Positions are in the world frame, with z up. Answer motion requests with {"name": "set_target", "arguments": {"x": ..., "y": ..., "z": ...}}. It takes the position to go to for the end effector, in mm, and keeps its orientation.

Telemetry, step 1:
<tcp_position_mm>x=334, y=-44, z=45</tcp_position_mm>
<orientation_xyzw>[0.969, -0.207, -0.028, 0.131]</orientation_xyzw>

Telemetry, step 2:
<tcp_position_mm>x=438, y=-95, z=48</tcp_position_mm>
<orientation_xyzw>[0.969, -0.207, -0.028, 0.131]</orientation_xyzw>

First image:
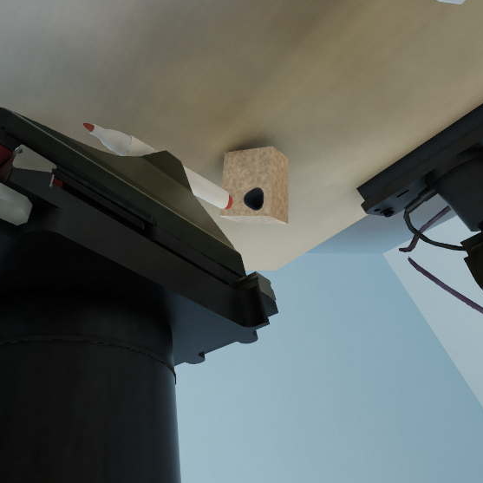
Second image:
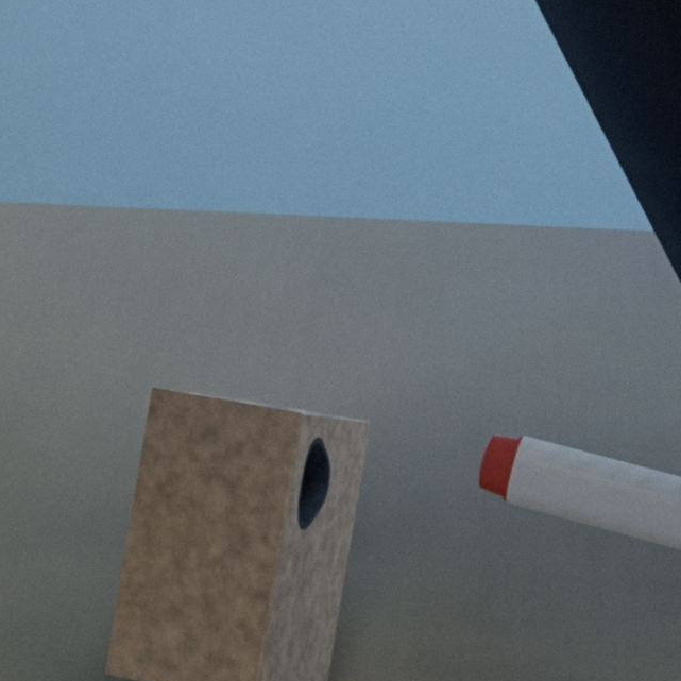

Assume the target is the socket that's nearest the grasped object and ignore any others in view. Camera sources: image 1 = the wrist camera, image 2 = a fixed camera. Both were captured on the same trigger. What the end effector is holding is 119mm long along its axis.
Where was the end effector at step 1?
x=334, y=-44, z=45

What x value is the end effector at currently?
438

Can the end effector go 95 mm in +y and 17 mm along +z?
{"name": "set_target", "arguments": {"x": 438, "y": 0, "z": 65}}
